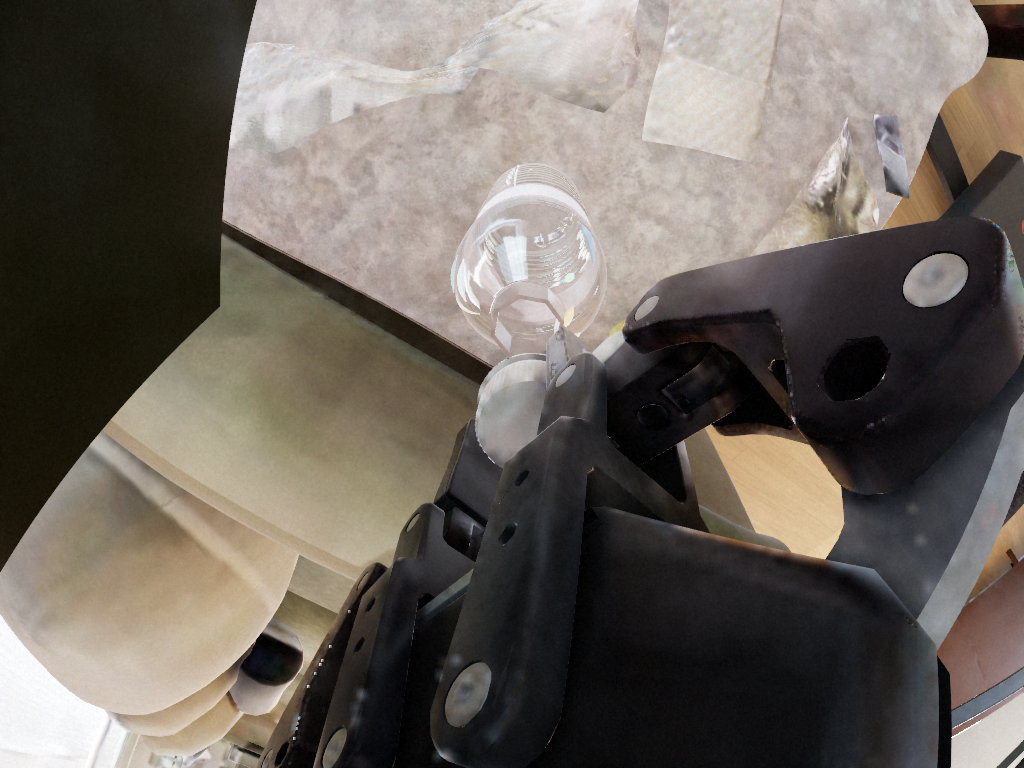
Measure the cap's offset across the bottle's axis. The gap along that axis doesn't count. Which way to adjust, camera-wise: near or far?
Near.

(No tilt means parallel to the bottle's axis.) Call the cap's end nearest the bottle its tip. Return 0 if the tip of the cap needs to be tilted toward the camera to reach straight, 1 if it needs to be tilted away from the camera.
0

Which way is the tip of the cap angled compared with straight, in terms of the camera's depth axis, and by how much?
Away from the camera, 12°

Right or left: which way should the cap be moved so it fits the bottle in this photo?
left
